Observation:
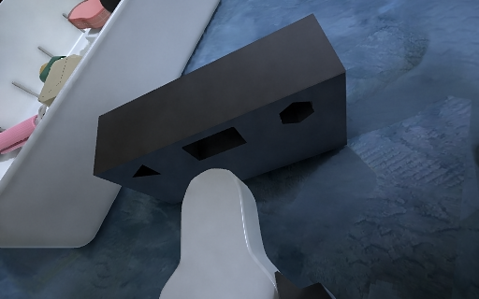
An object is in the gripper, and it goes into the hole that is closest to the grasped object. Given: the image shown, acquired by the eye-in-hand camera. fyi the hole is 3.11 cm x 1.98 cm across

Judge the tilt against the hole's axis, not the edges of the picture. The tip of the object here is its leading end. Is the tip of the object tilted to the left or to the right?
The tip is tilted to the right.
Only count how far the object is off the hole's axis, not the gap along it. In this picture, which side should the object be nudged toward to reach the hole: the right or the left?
It should be nudged toward the right.
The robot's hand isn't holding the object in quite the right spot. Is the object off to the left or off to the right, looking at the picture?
It's off to the left.
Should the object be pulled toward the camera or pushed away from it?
pushed
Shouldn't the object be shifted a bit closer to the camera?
No
